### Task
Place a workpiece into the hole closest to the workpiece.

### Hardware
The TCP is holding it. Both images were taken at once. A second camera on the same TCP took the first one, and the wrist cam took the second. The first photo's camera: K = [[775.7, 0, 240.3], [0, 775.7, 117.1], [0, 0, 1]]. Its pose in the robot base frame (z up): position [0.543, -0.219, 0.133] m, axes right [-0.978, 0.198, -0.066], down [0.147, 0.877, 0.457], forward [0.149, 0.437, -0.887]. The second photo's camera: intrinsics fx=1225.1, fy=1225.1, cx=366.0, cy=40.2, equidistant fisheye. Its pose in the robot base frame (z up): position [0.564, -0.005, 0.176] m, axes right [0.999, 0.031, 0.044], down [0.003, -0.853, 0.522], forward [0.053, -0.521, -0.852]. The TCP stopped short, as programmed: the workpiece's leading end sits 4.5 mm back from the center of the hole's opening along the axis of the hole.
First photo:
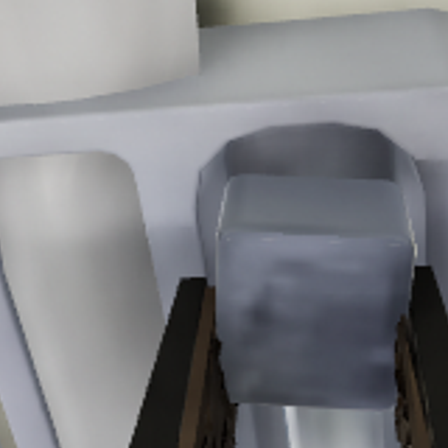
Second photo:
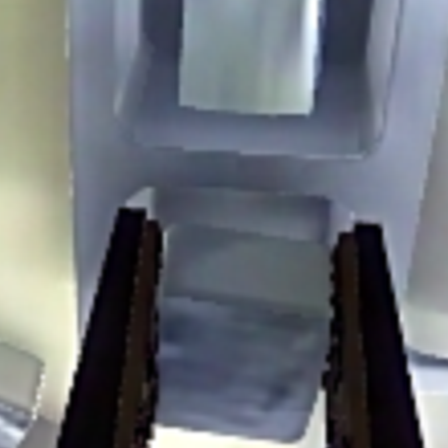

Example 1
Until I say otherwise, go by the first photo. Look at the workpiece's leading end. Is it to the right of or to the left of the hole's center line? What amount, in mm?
Left, 0.5 mm

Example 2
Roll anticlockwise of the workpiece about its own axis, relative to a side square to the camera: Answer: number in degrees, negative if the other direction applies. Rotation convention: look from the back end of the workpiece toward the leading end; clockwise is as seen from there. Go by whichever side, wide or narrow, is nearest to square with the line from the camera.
-3

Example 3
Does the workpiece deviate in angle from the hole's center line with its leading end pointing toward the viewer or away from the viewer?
Away

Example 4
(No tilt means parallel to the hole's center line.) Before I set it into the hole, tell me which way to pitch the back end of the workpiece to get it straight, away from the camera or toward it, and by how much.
Away from the camera by 3°

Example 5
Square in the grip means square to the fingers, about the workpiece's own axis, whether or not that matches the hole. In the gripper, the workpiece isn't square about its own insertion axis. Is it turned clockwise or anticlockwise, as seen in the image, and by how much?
clockwise, 7°
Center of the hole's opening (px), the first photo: (312, 240)
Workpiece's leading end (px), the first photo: (309, 258)
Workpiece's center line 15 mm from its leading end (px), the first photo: (310, 317)
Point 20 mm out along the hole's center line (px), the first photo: (314, 323)
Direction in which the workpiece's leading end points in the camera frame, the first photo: [0.07, -0.41, 0.91]
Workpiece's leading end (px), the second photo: (238, 296)
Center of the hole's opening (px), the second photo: (236, 277)
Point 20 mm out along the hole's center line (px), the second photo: (232, 365)
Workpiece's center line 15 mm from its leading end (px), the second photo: (235, 366)
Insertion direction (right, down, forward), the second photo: [-0.04, -0.52, 0.85]
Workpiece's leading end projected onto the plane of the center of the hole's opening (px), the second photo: (239, 277)
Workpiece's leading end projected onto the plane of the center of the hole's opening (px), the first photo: (309, 241)
